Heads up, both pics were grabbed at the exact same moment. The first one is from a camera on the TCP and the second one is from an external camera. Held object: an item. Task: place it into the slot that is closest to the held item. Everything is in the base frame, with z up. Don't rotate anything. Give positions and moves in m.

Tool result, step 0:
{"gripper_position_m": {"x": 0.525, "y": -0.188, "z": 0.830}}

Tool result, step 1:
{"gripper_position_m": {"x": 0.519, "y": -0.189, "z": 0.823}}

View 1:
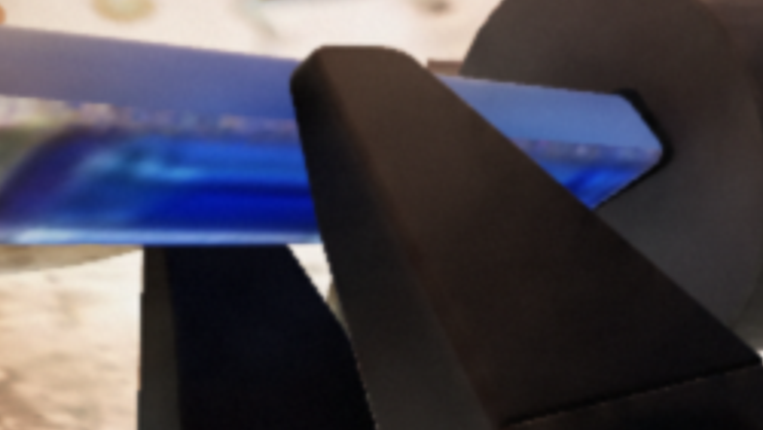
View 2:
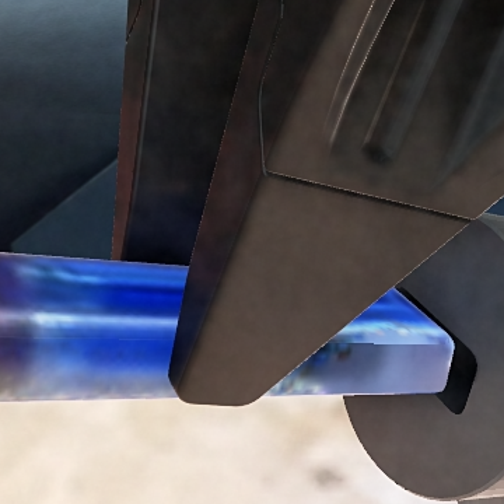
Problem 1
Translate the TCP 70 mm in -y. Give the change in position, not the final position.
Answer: {"x": 0.000, "y": -0.070, "z": 0.000}
